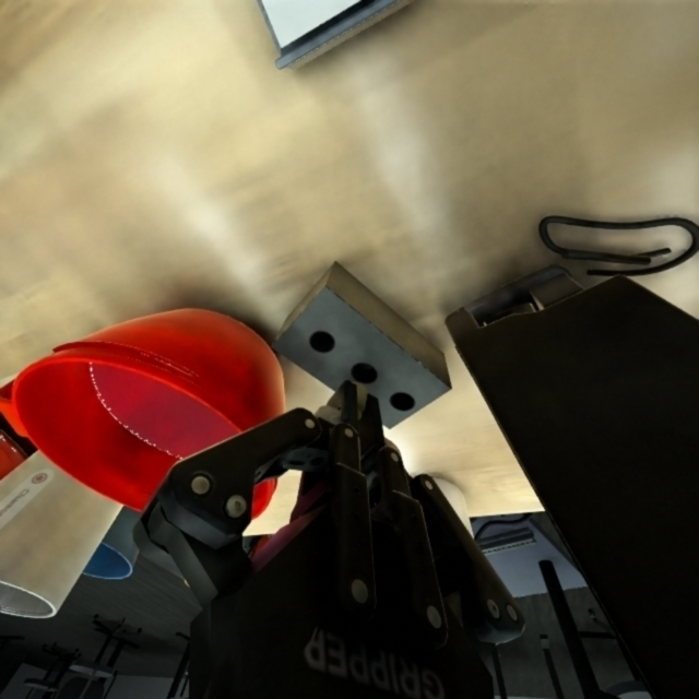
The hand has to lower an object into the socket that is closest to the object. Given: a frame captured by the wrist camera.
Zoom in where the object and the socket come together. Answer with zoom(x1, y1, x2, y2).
zoom(310, 340, 420, 450)
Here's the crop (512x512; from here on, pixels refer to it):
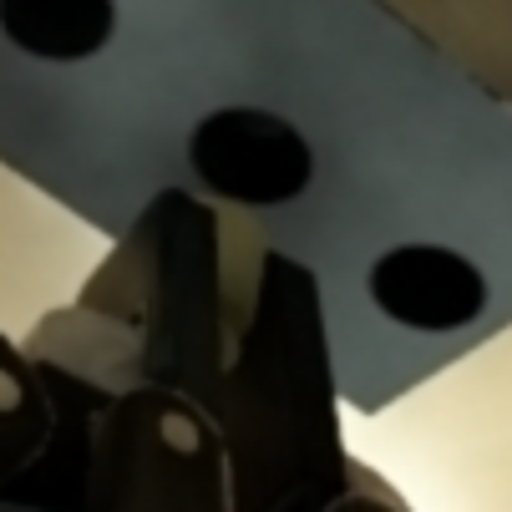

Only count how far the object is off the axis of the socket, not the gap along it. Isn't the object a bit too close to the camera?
No

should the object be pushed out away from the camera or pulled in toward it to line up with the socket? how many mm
pulled in toward the camera, 6.5 mm

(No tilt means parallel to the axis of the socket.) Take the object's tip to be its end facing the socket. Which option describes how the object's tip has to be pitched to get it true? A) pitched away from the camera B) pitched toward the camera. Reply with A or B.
A

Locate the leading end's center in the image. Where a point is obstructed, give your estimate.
(217, 227)

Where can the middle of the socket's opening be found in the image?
(251, 157)

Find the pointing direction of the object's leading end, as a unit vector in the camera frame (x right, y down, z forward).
[0.19, -0.67, 0.72]

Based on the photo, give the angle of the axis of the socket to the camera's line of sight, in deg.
39

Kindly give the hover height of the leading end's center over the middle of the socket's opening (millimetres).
6.2

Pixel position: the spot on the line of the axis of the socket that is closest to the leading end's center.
(247, 190)

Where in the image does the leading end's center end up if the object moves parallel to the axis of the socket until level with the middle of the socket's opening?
(221, 194)

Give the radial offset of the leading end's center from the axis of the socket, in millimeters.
7.2
